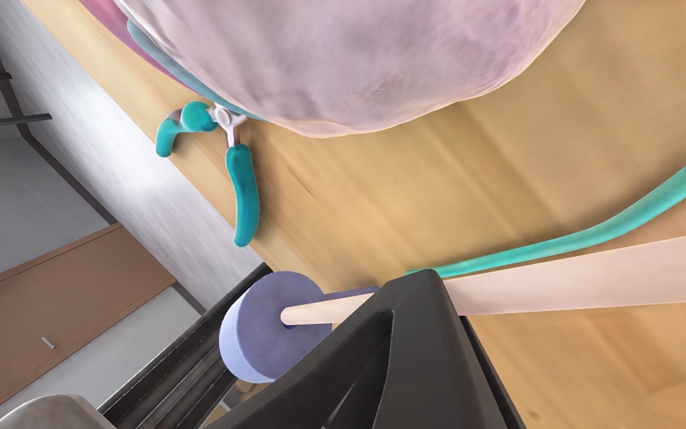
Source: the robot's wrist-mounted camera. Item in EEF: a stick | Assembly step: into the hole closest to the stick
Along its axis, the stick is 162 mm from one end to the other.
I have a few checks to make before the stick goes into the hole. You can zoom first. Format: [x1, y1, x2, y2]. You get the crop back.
[220, 250, 320, 350]
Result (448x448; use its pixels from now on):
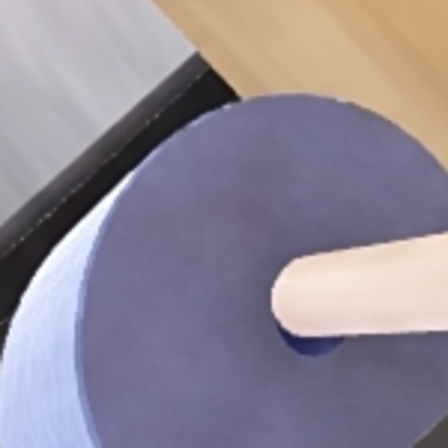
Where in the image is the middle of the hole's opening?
[313, 310]
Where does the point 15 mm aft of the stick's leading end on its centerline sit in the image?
[360, 288]
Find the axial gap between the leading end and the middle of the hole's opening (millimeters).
10 mm
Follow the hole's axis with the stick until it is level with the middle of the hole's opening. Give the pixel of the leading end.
[259, 316]
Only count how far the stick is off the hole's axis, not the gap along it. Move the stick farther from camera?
Yes
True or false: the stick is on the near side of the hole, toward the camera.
True
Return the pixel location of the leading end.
[294, 297]
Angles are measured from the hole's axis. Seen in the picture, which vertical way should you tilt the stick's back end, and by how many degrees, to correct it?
Up, 9°
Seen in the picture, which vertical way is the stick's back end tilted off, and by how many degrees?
Down, 9°
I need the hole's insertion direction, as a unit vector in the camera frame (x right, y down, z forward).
[-0.56, 0.50, 0.66]
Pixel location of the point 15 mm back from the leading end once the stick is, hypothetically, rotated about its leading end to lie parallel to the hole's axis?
[355, 263]
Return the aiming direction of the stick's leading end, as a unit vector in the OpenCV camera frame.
[-0.60, 0.36, 0.71]
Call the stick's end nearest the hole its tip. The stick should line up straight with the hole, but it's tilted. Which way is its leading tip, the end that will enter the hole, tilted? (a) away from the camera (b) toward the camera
a
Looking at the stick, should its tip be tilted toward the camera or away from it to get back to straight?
toward
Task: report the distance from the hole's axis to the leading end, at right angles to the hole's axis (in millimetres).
7 mm
